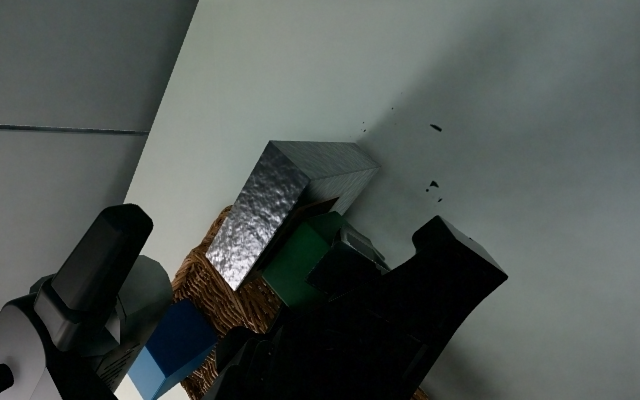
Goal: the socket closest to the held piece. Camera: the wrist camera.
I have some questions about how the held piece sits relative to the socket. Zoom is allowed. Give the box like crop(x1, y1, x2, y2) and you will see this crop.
crop(220, 170, 390, 340)
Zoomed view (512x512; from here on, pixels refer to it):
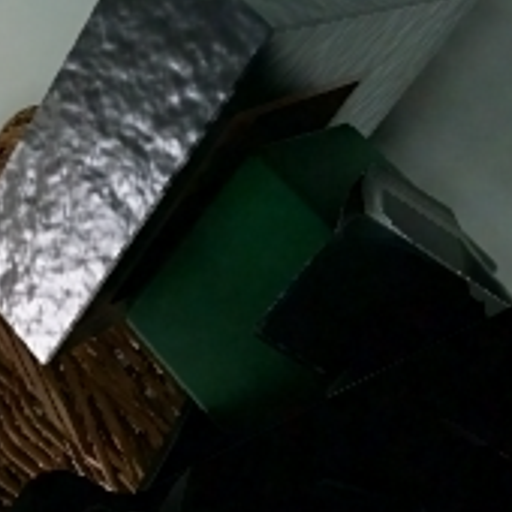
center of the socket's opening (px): (242, 186)
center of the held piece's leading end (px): (241, 210)
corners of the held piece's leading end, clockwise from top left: (253, 145), (348, 119), (232, 258), (116, 316)
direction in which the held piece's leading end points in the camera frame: [-0.69, -0.67, 0.26]
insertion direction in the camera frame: [-0.70, -0.67, 0.27]
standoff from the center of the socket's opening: 1.2 mm
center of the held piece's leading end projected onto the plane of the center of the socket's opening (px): (237, 206)
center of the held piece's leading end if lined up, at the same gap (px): (246, 190)
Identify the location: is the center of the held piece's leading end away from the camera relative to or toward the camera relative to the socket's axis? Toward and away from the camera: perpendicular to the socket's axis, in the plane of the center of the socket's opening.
away
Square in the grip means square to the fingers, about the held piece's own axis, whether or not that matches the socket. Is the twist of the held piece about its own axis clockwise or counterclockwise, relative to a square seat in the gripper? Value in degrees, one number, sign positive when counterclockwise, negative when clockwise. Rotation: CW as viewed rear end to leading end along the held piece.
-1
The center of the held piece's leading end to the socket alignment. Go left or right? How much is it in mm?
3.8 mm right
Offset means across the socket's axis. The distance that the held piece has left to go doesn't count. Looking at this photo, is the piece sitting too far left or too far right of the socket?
It's sitting too far left.
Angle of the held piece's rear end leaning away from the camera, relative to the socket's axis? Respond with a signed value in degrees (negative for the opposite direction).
0
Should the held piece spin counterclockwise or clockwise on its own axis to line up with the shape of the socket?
counterclockwise
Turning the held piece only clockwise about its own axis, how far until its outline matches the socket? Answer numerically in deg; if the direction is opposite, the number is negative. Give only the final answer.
-7
